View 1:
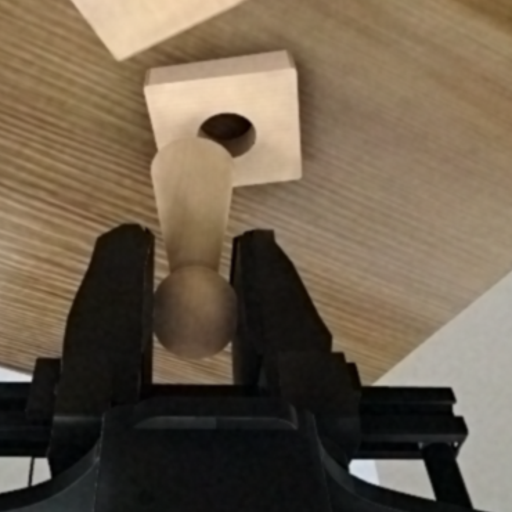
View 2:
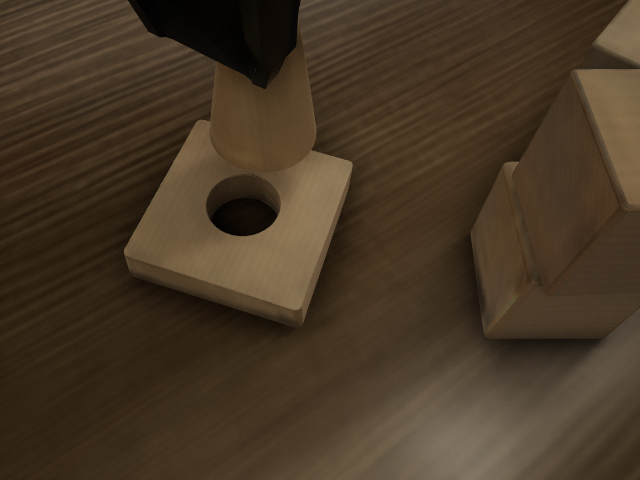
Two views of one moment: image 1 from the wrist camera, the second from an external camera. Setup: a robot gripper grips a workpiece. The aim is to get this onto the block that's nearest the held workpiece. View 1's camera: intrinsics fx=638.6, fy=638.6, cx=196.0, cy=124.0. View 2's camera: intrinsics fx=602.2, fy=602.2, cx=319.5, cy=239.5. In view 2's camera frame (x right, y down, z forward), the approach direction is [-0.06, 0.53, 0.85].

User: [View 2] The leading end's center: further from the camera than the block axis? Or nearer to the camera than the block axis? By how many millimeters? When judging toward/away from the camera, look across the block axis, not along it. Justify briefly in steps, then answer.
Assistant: View 2: leading end at (263, 131), block at (244, 205)
View 1: leading end at (193, 169), block at (227, 135)
Let g be the gap along the axis, d the offset away from view 2's camera, and s the offset to the right in view 2
s ≈ 5.3 mm
In view 2 it looks 16.7 mm out along the axis: 0.58 g + 0.82 d - 0.03 s = 16.7
In view 1 it looks -10.5 mm across the axis (right is positive): -0.89 d - 0.45 s = -10.5
Solving: g = 16.2 mm, d = 9.1 mm
Final answer: Further, 9.1 mm
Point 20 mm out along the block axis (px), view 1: (229, 178)
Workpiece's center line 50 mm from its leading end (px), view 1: (194, 311)
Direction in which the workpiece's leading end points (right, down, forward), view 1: [-0.01, -0.59, 0.81]
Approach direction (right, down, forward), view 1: [0.01, -0.59, 0.80]
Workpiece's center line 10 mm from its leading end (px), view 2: (262, 100)
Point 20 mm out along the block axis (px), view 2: (240, 152)
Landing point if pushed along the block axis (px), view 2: (264, 175)
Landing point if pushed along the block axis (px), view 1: (193, 135)
